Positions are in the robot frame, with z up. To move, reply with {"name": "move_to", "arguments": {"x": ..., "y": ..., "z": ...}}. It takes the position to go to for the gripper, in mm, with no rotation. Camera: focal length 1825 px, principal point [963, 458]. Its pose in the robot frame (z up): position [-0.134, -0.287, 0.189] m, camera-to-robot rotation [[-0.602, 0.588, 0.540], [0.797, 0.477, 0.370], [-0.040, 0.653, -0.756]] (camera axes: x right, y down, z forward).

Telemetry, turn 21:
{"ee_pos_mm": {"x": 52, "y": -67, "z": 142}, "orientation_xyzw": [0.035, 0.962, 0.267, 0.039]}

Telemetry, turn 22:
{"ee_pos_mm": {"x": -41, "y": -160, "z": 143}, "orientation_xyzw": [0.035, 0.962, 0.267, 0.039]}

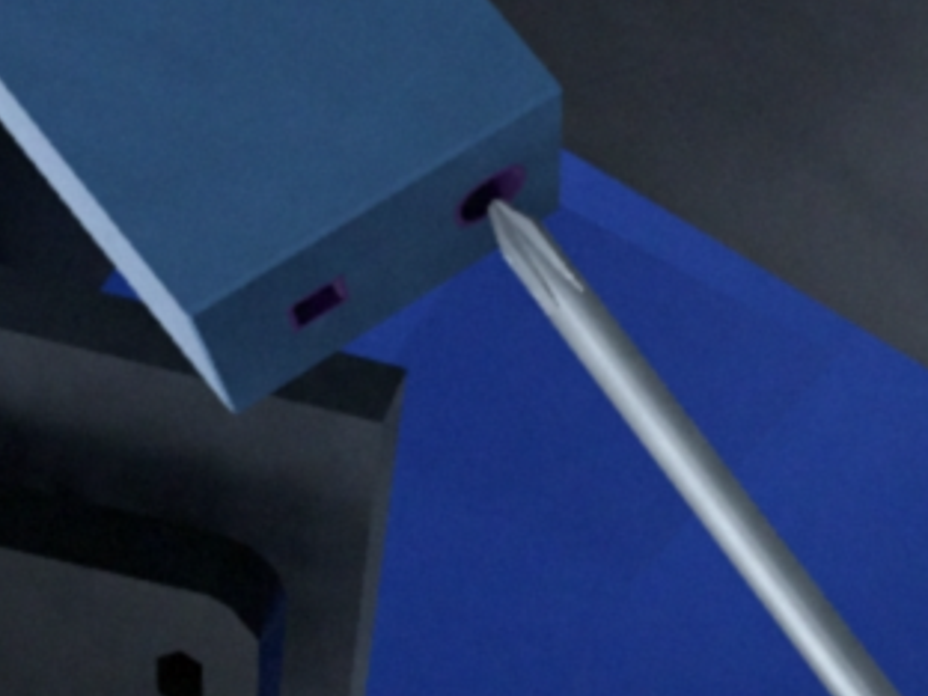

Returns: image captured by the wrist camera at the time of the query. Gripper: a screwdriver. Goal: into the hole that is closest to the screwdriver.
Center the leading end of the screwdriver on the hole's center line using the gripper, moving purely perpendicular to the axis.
{"name": "move_to", "arguments": {"x": -41, "y": -160, "z": 143}}

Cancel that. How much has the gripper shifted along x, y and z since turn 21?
{"x": -93, "y": -93, "z": 1}
